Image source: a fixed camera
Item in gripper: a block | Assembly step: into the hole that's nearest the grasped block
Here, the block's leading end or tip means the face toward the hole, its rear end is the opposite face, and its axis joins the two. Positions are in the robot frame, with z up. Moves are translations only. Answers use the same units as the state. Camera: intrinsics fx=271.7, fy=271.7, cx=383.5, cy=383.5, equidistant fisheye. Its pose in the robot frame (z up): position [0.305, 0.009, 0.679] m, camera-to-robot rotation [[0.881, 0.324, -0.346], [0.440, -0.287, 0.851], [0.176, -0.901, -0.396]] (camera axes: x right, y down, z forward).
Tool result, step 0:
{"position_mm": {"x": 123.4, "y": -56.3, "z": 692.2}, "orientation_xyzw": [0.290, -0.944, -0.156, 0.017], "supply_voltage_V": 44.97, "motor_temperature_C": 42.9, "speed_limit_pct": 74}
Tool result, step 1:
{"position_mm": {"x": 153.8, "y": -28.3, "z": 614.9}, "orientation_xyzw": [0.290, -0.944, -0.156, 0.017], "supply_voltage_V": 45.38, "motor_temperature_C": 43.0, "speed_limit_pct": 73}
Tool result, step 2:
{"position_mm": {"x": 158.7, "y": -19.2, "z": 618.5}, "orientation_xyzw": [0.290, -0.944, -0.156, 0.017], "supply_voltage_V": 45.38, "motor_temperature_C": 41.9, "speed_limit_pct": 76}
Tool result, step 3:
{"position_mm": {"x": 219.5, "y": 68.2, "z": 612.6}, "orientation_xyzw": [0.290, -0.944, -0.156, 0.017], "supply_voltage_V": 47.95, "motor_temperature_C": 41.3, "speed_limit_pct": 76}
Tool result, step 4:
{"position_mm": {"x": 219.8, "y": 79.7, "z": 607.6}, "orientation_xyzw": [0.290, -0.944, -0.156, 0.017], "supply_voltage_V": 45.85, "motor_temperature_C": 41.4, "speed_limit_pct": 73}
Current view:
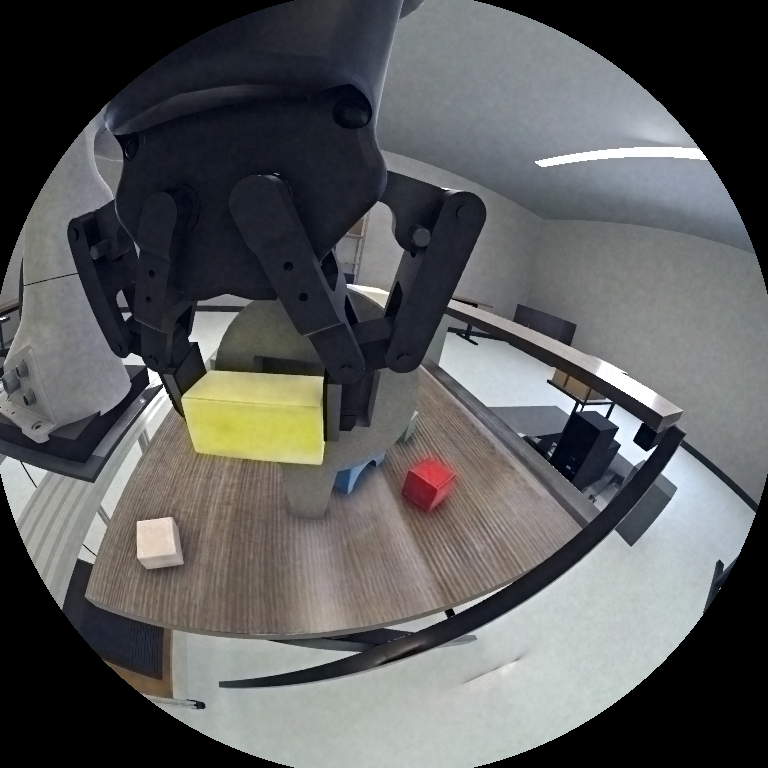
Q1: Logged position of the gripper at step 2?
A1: {"x": 158.7, "y": -19.2, "z": 618.5}
